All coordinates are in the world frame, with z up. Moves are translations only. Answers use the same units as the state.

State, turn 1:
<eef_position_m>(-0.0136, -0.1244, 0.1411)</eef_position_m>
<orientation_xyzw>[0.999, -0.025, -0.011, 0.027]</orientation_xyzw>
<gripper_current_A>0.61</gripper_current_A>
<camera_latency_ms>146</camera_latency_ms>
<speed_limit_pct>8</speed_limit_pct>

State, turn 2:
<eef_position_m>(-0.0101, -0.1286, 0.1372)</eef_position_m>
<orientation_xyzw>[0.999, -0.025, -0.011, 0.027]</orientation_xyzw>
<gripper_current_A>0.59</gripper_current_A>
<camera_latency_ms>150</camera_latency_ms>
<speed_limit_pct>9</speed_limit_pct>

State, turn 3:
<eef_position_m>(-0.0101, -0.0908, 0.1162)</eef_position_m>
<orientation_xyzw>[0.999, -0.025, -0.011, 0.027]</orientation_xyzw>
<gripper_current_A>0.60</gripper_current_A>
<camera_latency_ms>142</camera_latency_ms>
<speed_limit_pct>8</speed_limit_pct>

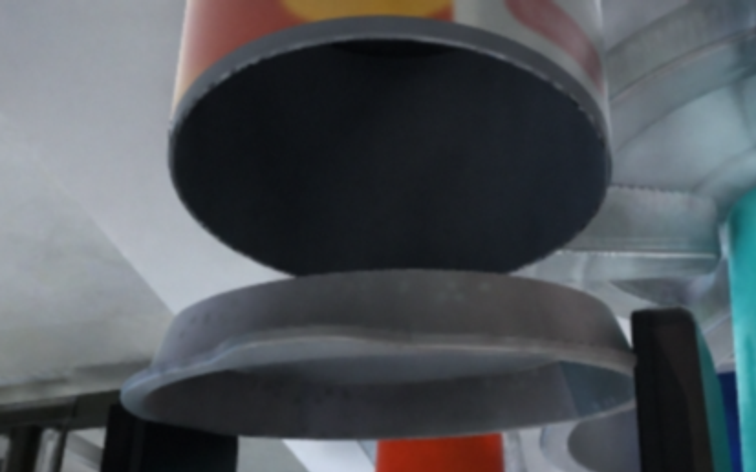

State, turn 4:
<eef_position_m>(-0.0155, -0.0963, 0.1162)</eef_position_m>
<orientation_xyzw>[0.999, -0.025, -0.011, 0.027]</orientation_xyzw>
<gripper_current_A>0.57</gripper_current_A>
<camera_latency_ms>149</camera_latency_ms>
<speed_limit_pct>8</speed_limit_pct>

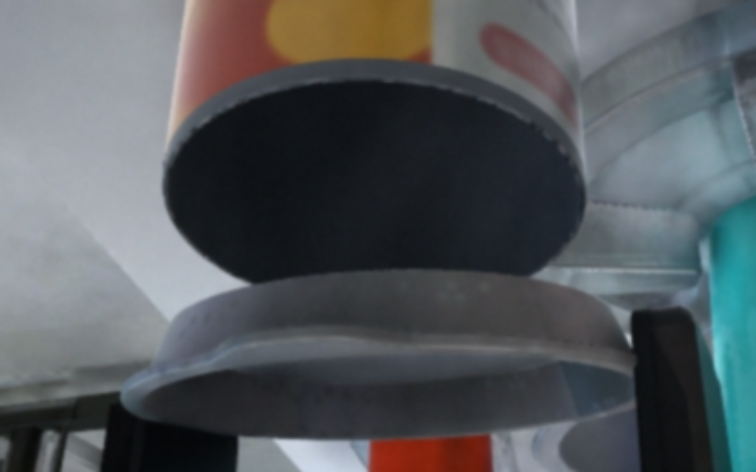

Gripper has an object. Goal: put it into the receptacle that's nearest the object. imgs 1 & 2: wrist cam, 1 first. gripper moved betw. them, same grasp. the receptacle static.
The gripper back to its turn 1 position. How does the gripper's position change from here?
(0.0019, -0.0281, 0.0249)

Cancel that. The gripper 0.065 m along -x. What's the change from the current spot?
(-0.0650, 0.0000, 0.0000)
